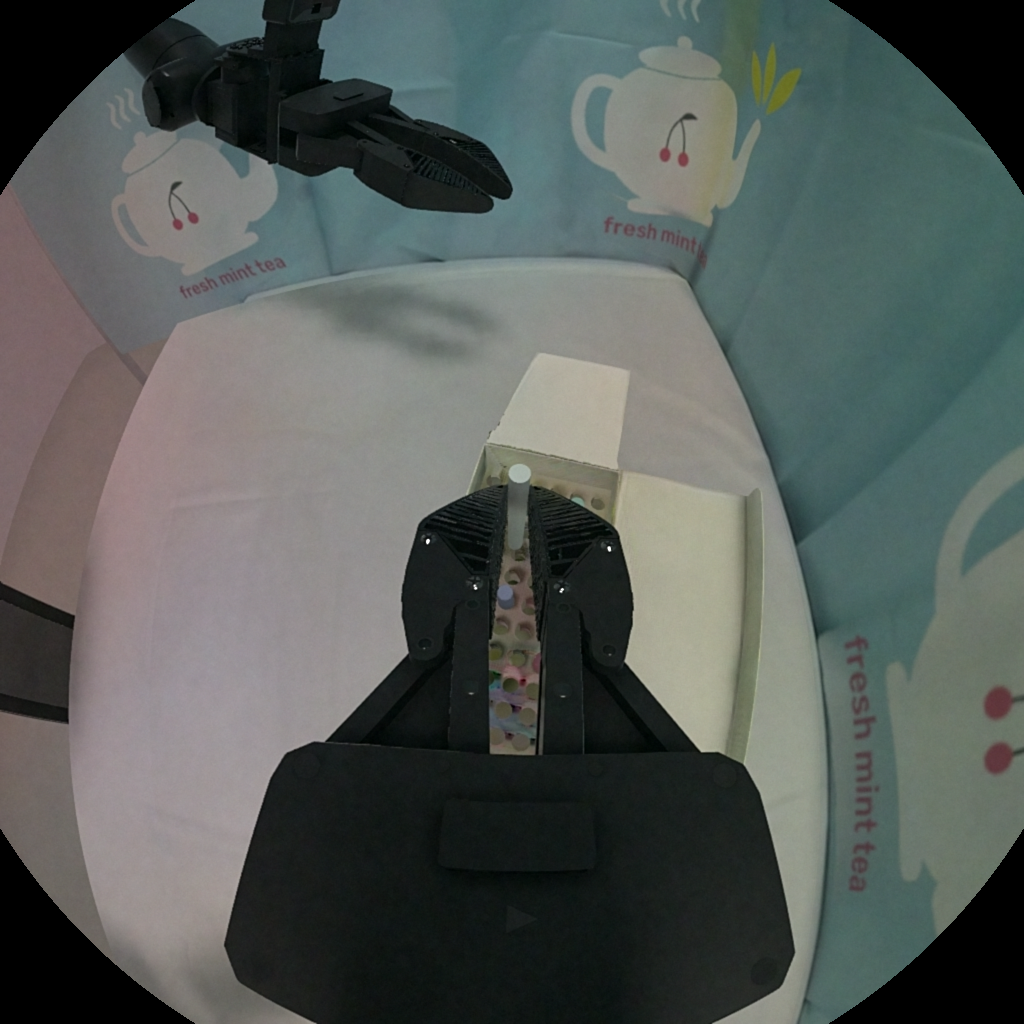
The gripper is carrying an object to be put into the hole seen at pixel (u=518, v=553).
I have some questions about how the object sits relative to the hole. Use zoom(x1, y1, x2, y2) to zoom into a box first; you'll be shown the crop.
zoom(480, 490, 580, 590)
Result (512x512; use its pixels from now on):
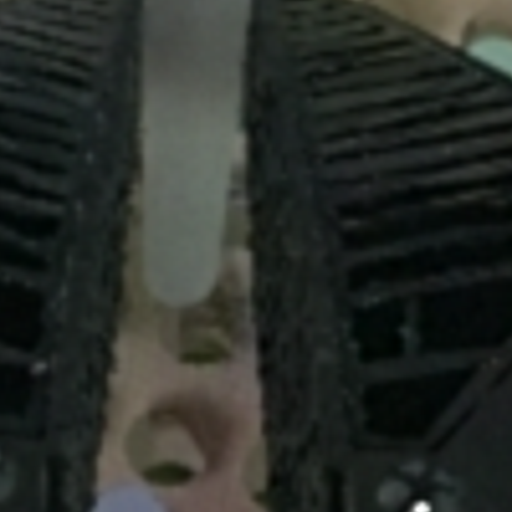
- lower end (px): [179, 272]
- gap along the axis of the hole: 3.1 mm
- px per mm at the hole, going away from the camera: 8.9
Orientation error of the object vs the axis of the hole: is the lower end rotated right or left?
left
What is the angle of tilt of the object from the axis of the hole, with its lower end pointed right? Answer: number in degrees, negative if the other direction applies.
-2
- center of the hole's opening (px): [198, 326]
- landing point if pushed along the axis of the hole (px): [179, 283]
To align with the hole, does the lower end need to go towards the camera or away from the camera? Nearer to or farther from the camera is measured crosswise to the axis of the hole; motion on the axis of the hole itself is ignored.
towards
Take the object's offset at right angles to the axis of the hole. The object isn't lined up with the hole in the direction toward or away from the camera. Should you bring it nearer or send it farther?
Nearer
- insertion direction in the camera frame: [0.01, 0.44, 0.90]
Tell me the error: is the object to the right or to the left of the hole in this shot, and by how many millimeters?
To the left, 2.0 millimeters
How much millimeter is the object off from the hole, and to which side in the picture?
2.0 mm to the left
